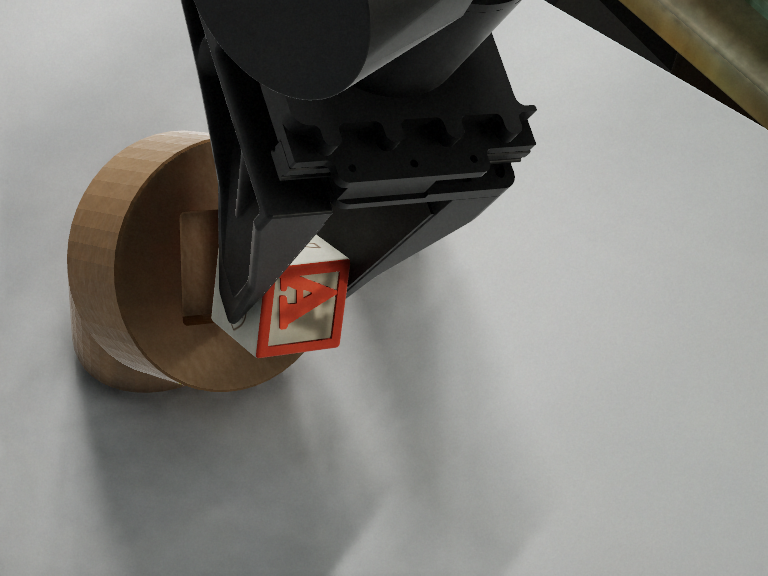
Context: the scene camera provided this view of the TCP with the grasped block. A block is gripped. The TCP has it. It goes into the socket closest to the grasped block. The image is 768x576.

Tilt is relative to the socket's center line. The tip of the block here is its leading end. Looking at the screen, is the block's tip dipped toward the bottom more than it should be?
No

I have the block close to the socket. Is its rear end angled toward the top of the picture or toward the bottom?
Bottom

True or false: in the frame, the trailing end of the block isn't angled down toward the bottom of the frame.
False

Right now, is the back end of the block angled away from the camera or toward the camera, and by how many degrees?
Away from the camera, 4 degrees

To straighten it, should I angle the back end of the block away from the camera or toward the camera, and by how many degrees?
Toward the camera, 4 degrees

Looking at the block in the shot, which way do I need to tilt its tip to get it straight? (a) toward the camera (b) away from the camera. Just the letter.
b
